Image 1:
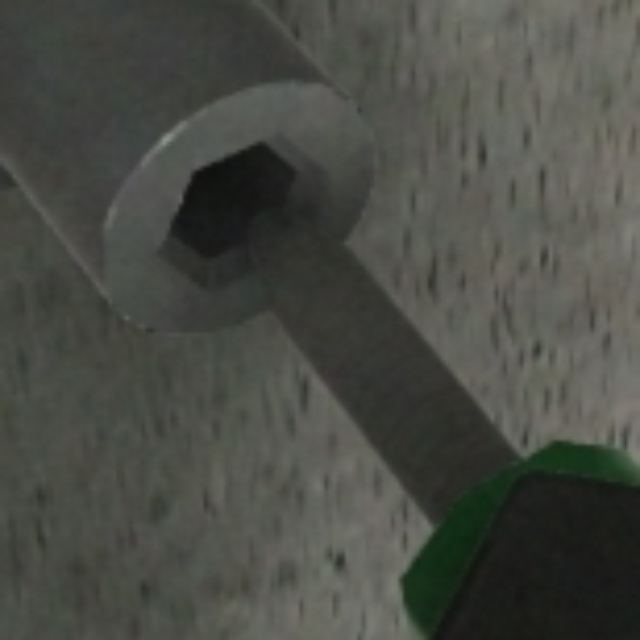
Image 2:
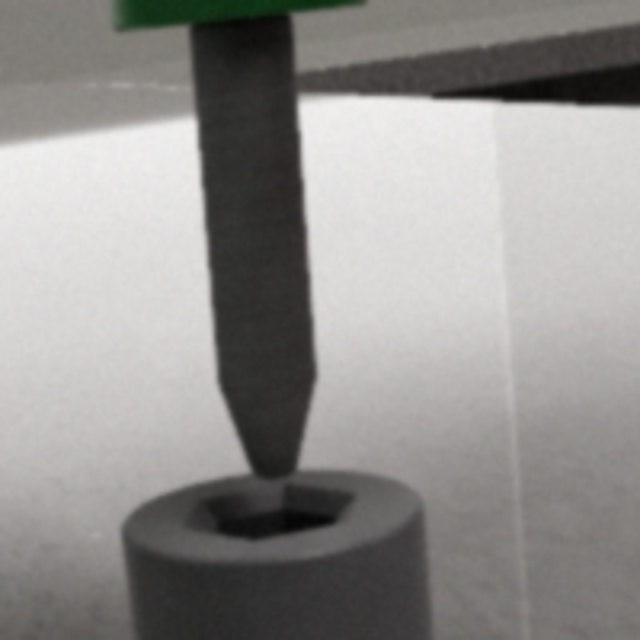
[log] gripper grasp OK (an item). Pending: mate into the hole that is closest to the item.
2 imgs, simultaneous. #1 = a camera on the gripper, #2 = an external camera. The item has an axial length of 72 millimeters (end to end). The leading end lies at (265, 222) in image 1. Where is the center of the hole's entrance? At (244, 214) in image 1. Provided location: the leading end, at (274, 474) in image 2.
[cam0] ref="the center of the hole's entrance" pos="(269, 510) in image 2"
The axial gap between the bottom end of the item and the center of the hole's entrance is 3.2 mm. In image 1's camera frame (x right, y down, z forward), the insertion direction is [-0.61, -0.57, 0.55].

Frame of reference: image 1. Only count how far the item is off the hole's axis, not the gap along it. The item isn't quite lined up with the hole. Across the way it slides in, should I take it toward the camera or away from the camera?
away
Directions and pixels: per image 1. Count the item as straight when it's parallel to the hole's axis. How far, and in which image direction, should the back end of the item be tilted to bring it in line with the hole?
2° to the right
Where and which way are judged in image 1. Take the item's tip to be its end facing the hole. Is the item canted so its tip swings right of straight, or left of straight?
Right
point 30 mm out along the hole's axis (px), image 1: (482, 492)
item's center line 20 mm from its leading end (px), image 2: (253, 195)
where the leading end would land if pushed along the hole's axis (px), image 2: (278, 516)
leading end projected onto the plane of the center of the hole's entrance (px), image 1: (242, 196)
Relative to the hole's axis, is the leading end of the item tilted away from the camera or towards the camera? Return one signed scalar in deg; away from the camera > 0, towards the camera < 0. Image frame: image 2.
-1
